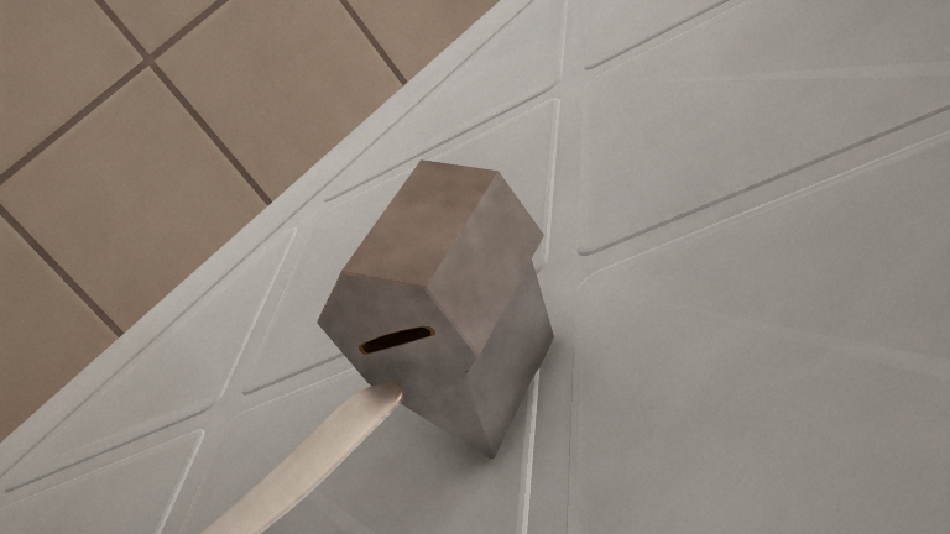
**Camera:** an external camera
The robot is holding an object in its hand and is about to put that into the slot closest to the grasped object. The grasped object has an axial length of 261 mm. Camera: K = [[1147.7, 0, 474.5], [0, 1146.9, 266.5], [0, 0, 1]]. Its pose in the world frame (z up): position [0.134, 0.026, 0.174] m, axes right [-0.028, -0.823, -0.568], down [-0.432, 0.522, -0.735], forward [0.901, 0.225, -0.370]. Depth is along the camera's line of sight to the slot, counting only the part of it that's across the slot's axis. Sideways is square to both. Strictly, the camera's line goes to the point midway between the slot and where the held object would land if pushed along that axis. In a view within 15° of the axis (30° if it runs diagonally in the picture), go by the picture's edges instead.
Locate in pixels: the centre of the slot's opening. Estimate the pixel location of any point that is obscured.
x=394, y=339

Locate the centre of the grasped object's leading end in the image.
x=392, y=383

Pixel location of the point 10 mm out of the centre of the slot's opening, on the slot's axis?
x=371, y=377

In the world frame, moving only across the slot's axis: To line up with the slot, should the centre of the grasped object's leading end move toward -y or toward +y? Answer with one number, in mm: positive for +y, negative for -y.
1

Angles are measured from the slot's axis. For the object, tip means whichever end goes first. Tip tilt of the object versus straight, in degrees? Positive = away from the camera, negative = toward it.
-8°

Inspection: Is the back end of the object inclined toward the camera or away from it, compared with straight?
The back end is inclined 8° away from the camera.

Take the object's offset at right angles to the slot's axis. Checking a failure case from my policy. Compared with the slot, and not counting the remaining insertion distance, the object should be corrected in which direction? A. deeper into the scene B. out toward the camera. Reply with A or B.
B

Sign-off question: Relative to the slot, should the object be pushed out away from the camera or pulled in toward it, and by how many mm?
In toward the camera, 1 mm

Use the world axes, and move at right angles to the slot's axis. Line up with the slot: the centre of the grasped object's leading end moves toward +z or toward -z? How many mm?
+z, 4 mm

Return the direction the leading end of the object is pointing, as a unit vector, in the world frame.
[0.73, -0.67, -0.15]

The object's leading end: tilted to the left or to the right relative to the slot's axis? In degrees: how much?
Right, 14°

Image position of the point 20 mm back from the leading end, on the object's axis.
x=314, y=455

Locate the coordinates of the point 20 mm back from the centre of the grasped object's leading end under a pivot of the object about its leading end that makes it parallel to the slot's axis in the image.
x=342, y=467

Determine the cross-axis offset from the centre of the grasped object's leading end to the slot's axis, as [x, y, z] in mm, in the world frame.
[0.3, 0.5, 4.1]

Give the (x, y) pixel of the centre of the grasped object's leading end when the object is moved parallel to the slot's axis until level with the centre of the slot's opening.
x=410, y=354
